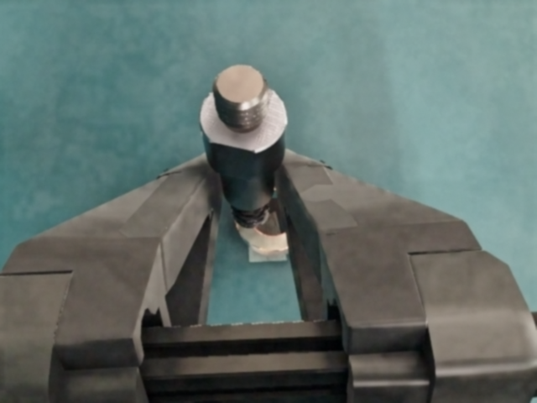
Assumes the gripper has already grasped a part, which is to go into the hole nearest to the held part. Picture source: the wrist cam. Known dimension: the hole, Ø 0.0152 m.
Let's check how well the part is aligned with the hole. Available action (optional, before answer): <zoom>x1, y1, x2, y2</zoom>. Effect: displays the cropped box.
<zoom>190, 140, 330, 280</zoom>
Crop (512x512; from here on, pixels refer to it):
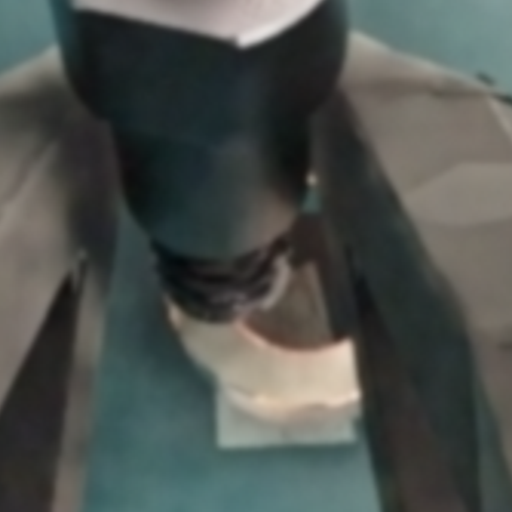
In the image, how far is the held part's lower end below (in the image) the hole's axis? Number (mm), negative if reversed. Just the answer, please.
1
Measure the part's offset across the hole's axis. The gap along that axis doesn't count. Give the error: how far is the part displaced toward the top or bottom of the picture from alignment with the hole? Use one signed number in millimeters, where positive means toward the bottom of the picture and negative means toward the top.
+1 mm
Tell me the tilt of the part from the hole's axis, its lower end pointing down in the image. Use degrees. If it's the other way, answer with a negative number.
9.5
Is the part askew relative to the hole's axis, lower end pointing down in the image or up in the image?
down
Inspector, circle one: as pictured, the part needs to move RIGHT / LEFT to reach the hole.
Right
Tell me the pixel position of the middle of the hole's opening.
(304, 265)
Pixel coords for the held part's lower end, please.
(224, 269)
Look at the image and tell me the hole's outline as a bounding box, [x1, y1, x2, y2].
[218, 182, 391, 351]
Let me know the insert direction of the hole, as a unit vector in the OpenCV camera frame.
[0.05, 0.26, 0.96]
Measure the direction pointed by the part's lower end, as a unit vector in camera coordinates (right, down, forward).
[0.00, 0.42, 0.91]
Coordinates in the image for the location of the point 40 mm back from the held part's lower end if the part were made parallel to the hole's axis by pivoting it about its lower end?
(180, 124)
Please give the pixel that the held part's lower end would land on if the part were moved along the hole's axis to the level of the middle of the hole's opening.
(227, 278)
